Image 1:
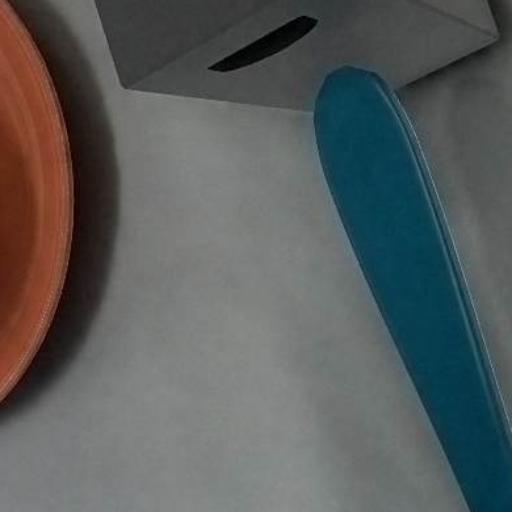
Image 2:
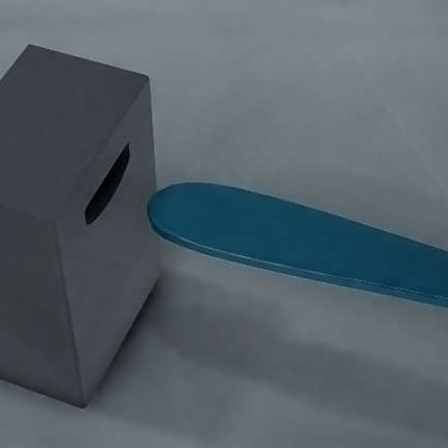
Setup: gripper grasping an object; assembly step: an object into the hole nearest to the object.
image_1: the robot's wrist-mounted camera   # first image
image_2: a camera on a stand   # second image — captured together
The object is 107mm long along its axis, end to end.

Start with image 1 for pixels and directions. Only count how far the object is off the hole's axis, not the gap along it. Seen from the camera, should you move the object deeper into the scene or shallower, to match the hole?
Shallower

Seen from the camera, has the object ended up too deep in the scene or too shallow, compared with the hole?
Too deep

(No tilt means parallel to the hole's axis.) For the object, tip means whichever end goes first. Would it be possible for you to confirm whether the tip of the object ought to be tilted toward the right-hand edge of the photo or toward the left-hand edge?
It ought to be tilted toward the right-hand edge.

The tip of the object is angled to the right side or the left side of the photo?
It is angled to the left side.

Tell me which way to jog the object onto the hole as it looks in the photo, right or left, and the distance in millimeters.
Left, 7.0 millimeters

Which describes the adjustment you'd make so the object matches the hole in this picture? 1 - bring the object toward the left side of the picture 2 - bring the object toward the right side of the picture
1

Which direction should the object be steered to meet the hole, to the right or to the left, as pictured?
It should be steered to the left.
